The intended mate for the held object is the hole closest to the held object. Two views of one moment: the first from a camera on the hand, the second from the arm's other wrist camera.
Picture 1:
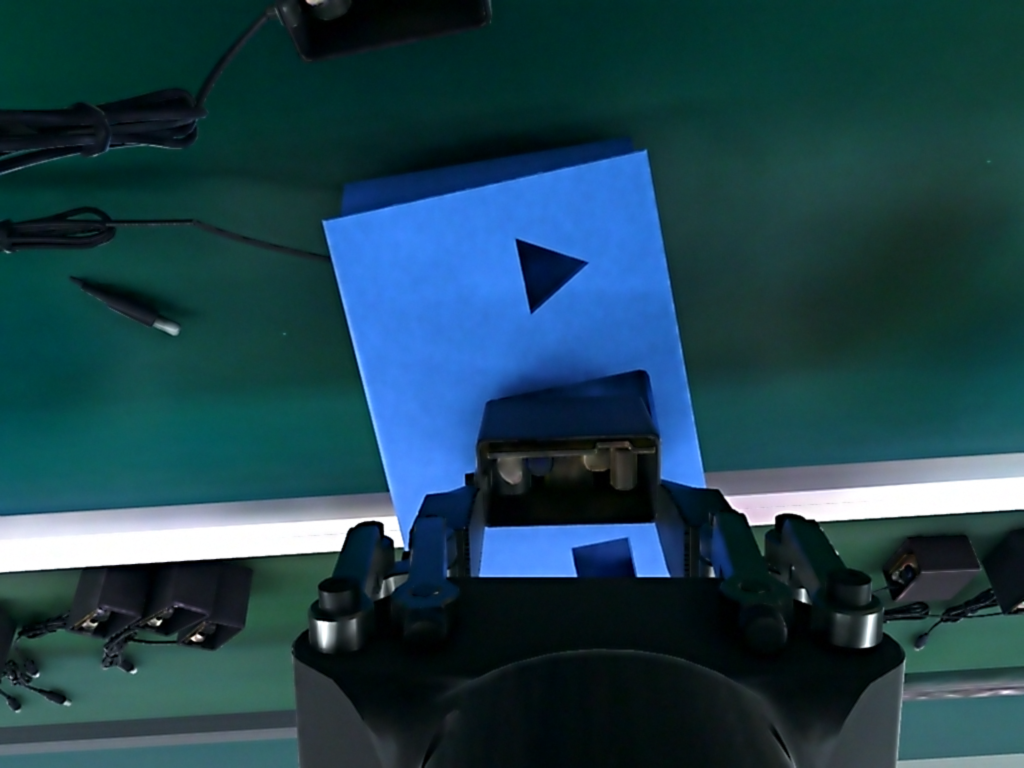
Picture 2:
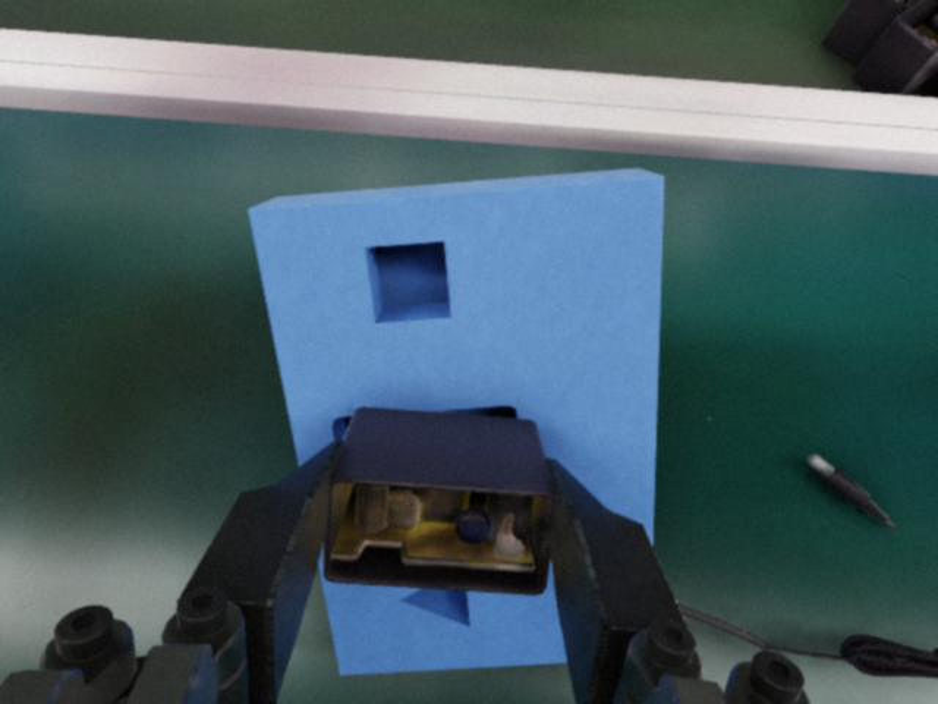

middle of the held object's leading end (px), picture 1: (564, 435)
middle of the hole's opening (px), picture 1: (576, 426)
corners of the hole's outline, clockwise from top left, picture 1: (488, 400), (647, 367), (663, 451), (507, 482)
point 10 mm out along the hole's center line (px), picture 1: (578, 433)
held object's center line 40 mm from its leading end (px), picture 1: (569, 482)
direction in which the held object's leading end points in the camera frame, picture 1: [0.03, -0.25, 0.97]
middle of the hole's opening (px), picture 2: (428, 456)
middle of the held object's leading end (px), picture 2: (442, 455)
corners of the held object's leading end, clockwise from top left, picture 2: (354, 403), (538, 417), (526, 503), (350, 490)
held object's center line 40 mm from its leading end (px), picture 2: (439, 539)
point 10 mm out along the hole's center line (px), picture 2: (426, 475)
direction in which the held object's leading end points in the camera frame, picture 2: [-0.02, -0.29, 0.96]
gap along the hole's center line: 2.7 mm
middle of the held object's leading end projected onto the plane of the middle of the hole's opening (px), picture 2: (443, 450)
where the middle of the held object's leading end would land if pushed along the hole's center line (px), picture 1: (564, 433)
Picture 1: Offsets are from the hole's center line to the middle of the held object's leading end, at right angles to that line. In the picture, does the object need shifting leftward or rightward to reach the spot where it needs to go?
It needs shifting rightward.
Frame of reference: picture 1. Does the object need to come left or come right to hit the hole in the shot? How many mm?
Right, 3.9 mm
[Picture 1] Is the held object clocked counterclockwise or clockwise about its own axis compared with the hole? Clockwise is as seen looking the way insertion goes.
clockwise
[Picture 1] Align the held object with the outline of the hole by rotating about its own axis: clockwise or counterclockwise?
counterclockwise
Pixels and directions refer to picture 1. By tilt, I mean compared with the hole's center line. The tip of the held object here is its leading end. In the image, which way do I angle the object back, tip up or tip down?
Tip down
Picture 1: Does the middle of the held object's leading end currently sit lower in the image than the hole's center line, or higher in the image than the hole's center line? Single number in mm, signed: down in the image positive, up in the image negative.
+2.5
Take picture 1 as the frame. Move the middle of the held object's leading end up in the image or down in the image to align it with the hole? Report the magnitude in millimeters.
up, 2.5 mm
